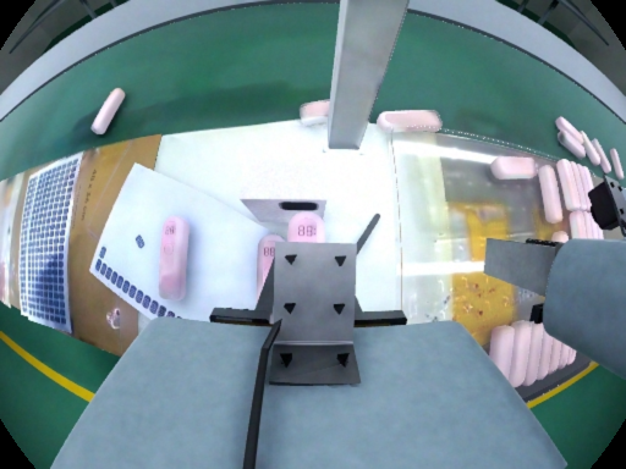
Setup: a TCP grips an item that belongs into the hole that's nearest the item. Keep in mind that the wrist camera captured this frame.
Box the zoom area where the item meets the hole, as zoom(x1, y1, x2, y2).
zoom(240, 160, 370, 290)
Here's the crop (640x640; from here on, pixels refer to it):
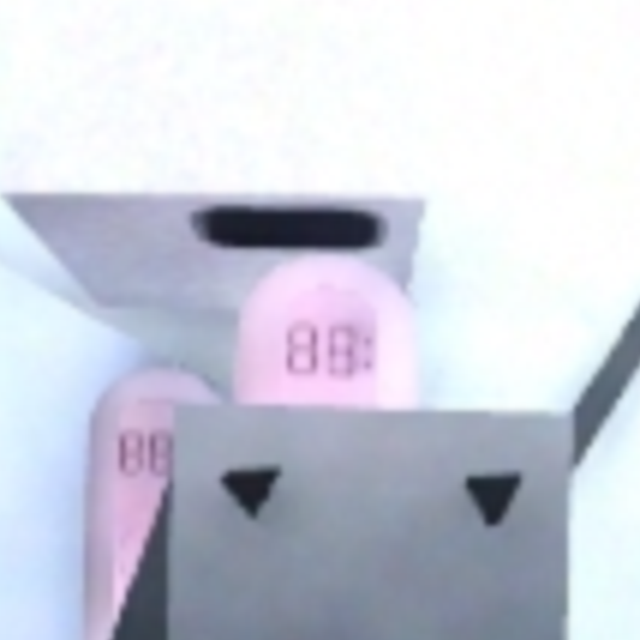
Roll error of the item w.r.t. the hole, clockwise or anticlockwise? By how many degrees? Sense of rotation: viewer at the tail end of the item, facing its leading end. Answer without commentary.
Clockwise, 5°
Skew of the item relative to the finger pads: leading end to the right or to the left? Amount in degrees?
0°
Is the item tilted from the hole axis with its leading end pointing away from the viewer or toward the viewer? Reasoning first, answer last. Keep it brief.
If it were straight, the item would be seen about 76° from end-on
It's seen about 68° from end-on
Its tail end leans 76 - 68 = 8° toward the viewer, so its leading end points away from the viewer
So: Away
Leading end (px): [327, 271]
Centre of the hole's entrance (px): [289, 230]
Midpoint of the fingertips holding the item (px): [322, 512]
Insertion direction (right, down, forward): [0.02, -0.99, 0.17]
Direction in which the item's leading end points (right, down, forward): [0.02, -0.95, 0.30]
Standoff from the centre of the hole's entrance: 7.8 mm
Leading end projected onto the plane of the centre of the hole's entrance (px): [328, 228]
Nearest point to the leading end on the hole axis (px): [287, 272]
